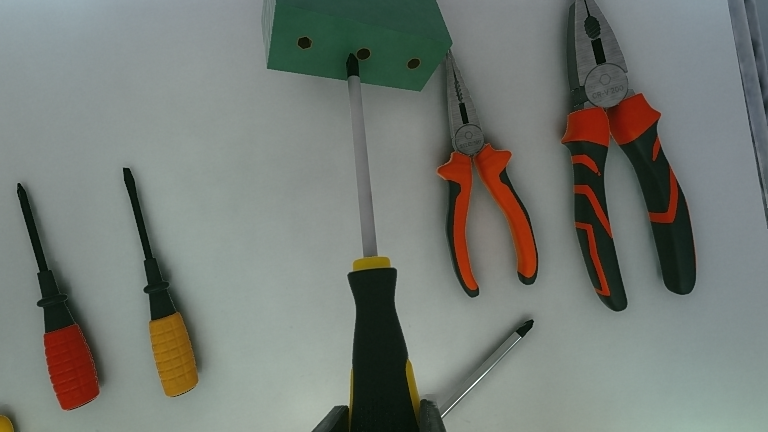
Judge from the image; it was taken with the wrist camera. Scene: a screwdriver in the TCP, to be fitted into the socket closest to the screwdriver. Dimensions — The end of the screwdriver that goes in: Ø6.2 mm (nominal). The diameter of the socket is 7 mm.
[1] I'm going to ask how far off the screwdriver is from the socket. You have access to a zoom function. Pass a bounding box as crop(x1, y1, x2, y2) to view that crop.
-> crop(300, 40, 400, 140)
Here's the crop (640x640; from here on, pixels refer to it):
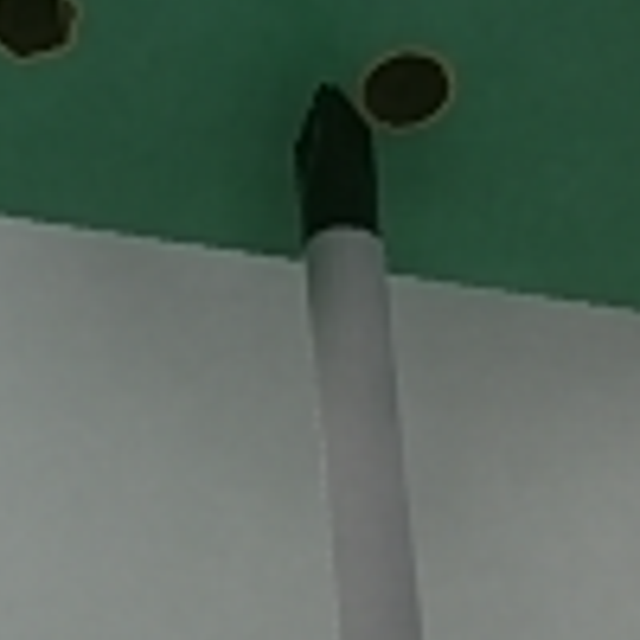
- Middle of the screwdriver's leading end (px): (328, 91)
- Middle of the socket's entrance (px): (405, 90)
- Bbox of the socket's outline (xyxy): [362, 53, 448, 126]
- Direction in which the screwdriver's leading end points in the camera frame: [-0.10, -0.97, 0.23]
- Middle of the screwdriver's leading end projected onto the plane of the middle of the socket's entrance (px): (326, 85)
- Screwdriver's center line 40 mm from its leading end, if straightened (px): (428, 506)

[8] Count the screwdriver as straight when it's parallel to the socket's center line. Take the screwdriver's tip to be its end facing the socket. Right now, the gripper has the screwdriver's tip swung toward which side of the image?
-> Right

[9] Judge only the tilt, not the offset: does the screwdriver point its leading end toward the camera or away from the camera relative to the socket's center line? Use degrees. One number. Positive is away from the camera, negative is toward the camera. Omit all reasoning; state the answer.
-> -6.6

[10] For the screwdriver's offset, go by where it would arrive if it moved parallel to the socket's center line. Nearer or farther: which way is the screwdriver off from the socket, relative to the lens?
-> Nearer

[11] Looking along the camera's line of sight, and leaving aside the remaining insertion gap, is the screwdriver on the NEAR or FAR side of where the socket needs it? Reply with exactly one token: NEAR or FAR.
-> NEAR
